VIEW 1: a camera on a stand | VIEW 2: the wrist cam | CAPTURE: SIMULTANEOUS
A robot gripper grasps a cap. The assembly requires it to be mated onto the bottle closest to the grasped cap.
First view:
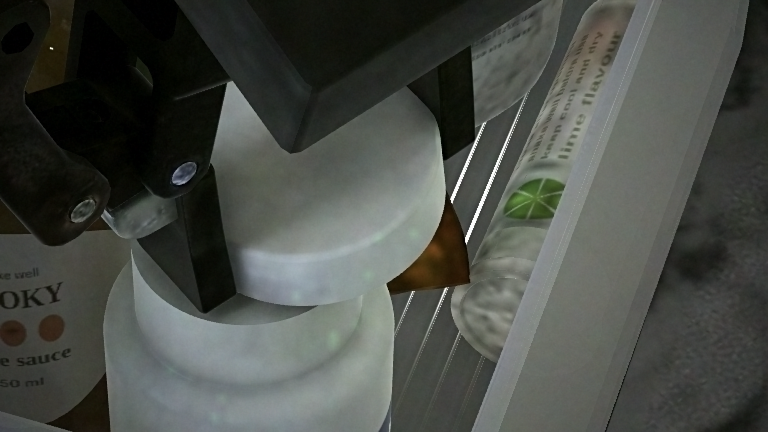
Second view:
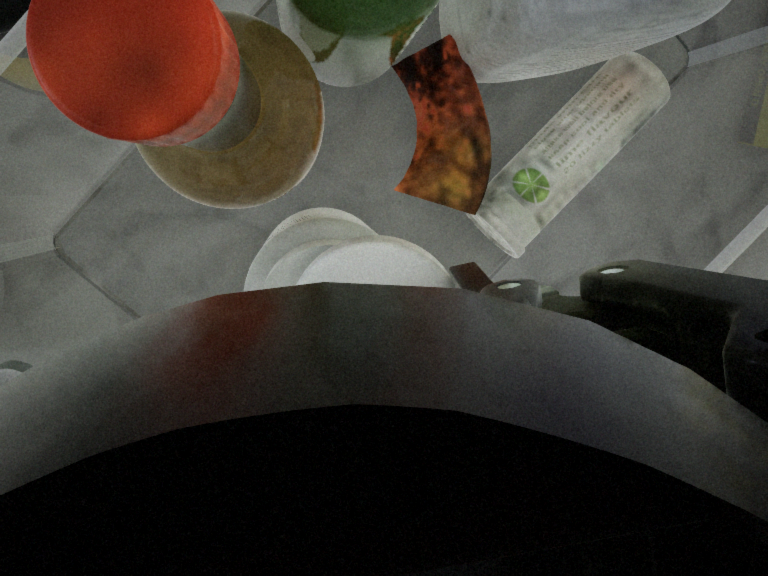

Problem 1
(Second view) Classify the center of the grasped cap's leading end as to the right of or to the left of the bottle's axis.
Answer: right

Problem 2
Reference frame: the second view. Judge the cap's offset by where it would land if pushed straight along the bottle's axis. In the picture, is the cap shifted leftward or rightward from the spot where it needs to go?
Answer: It's shifted rightward.
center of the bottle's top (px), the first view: [246, 233]
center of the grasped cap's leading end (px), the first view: [311, 197]
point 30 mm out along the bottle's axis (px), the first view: [243, 117]
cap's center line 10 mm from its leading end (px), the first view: [306, 162]
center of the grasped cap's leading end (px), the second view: [375, 320]
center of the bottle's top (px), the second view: [330, 318]
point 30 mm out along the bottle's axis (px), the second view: [333, 346]
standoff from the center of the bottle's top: 3.8 mm
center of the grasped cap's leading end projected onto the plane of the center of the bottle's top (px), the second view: [374, 317]
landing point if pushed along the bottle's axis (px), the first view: [311, 212]
